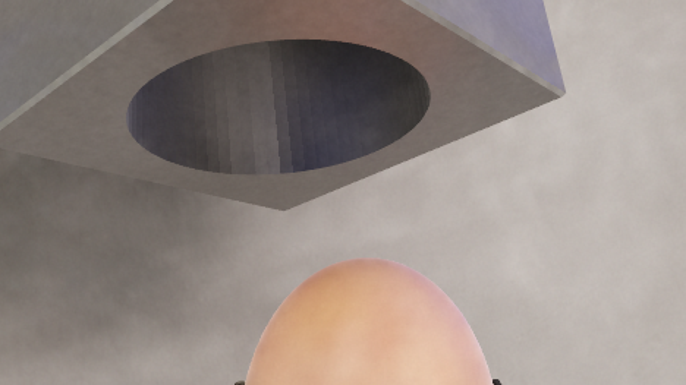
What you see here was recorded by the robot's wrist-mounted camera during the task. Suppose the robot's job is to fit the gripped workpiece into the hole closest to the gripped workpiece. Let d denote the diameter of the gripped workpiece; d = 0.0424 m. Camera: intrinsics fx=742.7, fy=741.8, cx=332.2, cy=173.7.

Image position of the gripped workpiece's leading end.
[366, 260]
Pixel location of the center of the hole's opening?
[281, 119]
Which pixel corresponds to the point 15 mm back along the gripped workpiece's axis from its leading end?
[367, 346]
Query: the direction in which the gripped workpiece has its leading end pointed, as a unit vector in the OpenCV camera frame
[0.00, -0.93, 0.36]
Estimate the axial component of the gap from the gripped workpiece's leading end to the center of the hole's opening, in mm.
15
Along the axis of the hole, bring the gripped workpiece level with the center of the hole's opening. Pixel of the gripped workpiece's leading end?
[356, 181]
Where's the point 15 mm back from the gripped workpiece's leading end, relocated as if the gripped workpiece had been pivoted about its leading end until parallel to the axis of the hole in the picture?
[377, 345]
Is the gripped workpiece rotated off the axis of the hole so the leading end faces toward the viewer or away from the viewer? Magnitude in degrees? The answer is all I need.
0 degrees
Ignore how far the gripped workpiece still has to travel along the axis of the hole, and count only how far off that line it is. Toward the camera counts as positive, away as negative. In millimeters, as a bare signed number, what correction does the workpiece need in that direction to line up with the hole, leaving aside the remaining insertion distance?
30
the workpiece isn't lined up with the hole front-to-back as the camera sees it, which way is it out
back, away from the camera
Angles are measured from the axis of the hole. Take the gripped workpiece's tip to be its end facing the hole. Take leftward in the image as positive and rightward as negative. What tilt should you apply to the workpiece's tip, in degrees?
7°
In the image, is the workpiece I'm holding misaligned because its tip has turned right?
Yes
